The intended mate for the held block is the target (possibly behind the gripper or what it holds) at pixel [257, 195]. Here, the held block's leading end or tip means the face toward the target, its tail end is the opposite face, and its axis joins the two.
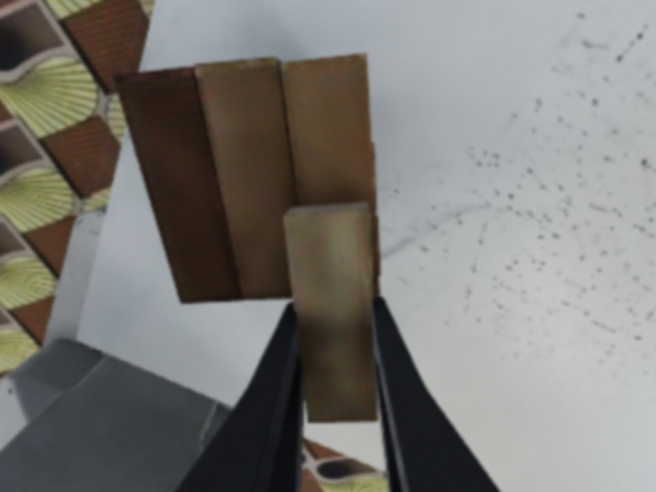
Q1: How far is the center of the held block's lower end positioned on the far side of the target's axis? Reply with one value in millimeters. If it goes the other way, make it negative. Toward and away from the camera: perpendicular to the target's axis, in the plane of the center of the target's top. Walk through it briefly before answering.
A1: Leading end at (336, 309), target at (257, 195)
Gap along the axis ≈ 5.4 mm
Pushed straight on, it lands at (337, 301)
Its miss has a component of 76.9 px to the far side
Scale that way ≈ 2.96 px/mm
Offset = 76.9 / 2.96 = 26.0 mm
So: 26.0

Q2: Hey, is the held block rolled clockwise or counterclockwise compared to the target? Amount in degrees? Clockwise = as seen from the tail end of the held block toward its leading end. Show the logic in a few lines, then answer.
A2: Across its leading end, its midline runs from (301, 311) to (372, 308)
Matched to the target, that would run from (301, 312) to (372, 307)
So it's rolled about 1° clockwise
So: clockwise, 1°

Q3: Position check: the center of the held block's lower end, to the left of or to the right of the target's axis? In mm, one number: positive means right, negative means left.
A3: 33.8

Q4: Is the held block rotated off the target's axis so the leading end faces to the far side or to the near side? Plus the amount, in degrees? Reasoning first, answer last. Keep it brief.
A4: If it were straight, the held block would be seen about 30° from end-on
It's seen about 26° from end-on
Its tail end leans 30 - 26 = 4° to the near side, so its leading end points to the far side
So: far side, 4°

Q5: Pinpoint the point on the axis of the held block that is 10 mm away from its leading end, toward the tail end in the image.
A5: (335, 324)

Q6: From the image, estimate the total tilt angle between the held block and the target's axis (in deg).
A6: 4°
